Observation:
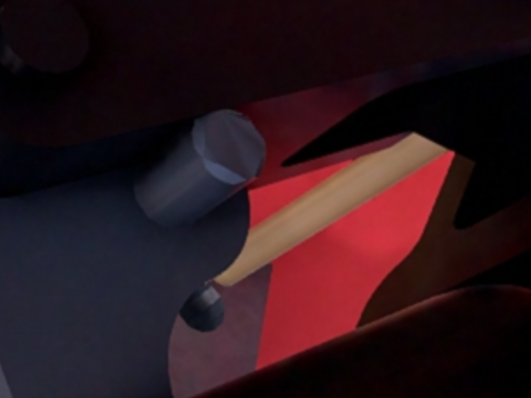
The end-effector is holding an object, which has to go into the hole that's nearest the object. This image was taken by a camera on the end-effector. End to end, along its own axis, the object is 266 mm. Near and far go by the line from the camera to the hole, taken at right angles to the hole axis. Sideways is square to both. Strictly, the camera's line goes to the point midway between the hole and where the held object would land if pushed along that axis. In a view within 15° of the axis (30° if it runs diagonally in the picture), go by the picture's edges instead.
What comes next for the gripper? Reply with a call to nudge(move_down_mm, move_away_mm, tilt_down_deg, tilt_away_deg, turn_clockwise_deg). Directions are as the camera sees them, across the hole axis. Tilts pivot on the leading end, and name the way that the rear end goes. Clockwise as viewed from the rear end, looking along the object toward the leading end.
nudge(2.7, -7.1, -4, 1, 0)

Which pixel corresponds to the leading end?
x=222, y=269

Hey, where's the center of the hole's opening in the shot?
x=200, y=306

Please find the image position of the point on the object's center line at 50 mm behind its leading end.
x=390, y=162

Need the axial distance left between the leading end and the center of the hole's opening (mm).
2.5 mm

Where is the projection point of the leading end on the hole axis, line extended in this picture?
x=207, y=300

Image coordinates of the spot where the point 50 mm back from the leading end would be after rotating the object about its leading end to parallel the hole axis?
x=378, y=139
